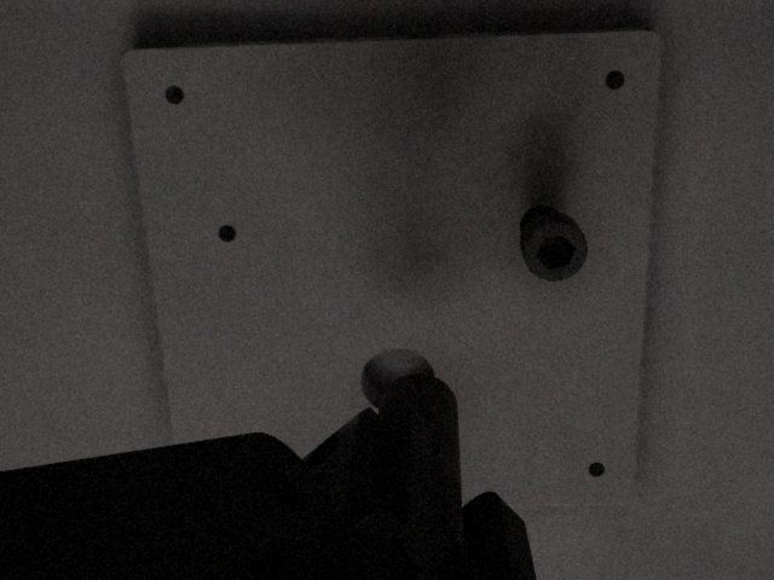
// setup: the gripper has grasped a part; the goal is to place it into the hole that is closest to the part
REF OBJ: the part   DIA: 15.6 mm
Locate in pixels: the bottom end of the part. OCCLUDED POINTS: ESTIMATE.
(418, 407)

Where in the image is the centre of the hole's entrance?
(398, 381)

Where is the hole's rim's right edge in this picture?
(435, 383)

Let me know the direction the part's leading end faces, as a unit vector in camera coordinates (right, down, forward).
[0.05, -0.35, 0.93]

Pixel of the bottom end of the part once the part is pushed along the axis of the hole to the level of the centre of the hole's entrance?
(419, 355)

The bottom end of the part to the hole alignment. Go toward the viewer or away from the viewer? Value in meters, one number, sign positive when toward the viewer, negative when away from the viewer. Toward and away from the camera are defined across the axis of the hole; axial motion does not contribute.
-0.0068

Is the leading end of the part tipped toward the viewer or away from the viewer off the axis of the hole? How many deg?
0.9° toward

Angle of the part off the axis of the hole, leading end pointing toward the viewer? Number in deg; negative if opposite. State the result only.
0.9

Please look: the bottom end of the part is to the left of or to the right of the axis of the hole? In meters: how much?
0.0045 m right

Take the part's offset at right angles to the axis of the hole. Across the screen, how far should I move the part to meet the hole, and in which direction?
4.5 mm to the left

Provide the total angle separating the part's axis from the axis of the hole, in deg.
1.3
